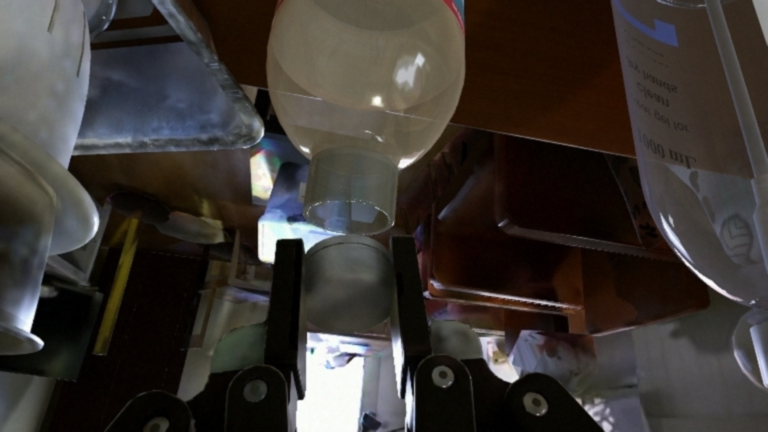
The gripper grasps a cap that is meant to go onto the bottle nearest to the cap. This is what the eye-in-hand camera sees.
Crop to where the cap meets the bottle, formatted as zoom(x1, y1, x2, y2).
zoom(250, 160, 450, 360)
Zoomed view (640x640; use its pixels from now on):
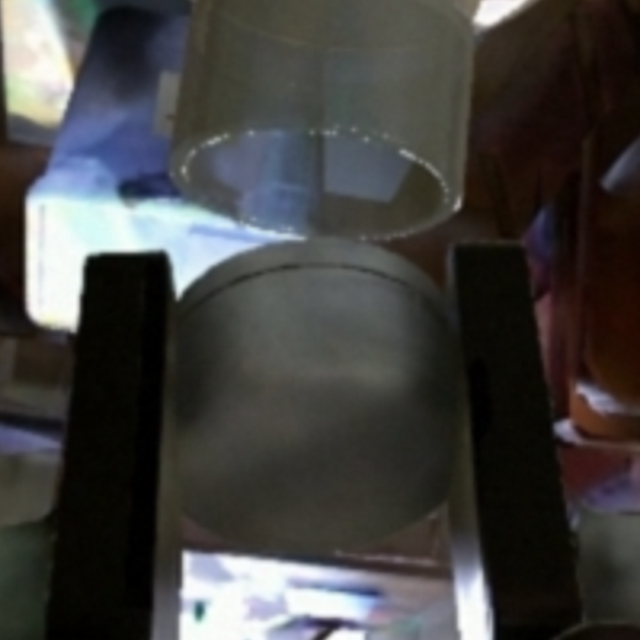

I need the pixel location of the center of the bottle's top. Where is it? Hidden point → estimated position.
(314, 187)

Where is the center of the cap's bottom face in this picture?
(309, 339)

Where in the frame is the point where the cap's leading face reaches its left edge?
(162, 336)

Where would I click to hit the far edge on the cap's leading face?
(306, 434)

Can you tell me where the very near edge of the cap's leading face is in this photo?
(313, 232)

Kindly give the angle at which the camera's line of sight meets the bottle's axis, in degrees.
67

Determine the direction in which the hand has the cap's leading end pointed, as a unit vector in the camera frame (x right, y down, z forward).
[-0.10, -0.65, 0.75]

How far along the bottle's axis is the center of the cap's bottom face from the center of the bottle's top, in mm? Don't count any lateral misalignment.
10.4 mm

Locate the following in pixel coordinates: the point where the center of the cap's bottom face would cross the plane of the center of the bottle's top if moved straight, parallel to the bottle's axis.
(321, 234)

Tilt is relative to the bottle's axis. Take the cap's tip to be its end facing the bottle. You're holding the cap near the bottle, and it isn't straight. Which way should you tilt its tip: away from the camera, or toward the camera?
toward

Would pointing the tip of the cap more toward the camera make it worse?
No

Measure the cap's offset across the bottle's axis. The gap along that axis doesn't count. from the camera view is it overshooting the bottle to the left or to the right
to the right

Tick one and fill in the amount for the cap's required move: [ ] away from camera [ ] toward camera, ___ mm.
Toward camera, 11.0 mm

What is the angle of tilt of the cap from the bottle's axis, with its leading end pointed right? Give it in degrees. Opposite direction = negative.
-7

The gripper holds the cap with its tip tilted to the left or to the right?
The tip is tilted to the left.

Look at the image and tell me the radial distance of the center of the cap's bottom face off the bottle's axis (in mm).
11.0
